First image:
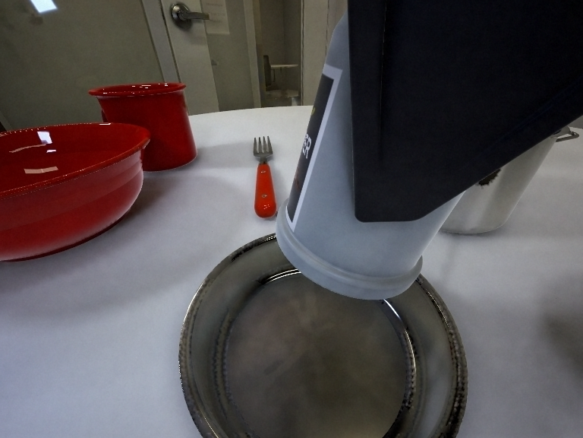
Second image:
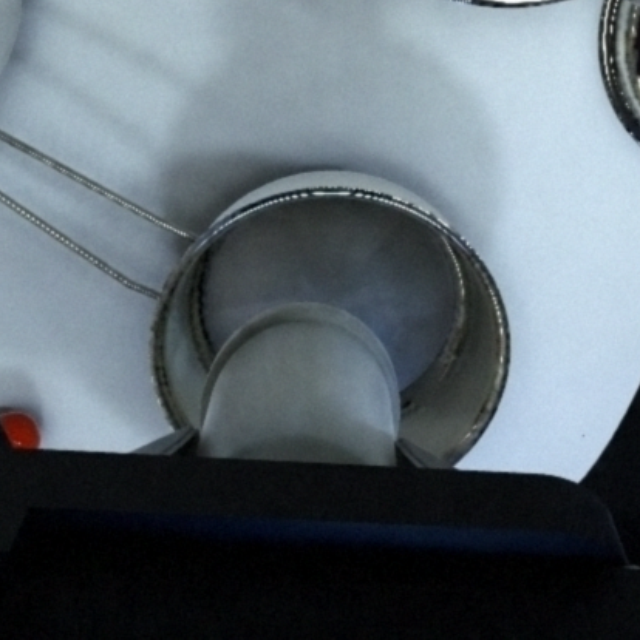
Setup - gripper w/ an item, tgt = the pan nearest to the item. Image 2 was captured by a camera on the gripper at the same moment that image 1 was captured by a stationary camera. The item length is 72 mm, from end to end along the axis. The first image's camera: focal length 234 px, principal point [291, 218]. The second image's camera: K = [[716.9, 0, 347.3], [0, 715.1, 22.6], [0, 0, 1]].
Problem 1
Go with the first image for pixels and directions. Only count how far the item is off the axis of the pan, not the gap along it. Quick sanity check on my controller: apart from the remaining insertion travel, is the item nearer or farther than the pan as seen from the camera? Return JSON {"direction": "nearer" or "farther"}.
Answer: {"direction": "farther"}
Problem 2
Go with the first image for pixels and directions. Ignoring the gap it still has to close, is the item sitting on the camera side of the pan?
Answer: No
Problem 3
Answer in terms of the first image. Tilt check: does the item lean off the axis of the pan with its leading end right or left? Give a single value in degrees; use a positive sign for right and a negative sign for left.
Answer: -13
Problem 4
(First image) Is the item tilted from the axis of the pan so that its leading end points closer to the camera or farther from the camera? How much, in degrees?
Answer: 0 degrees
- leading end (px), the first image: [343, 240]
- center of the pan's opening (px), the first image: [315, 305]
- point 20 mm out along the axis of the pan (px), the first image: [318, 269]
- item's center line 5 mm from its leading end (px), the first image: [348, 229]
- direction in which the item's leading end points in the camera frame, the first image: [-0.19, 0.78, 0.60]
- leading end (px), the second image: [301, 401]
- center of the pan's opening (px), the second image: [330, 356]
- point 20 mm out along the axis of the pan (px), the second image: [330, 409]
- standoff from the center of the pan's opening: 27 mm
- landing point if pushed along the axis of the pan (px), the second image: [305, 331]
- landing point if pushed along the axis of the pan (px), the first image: [336, 293]
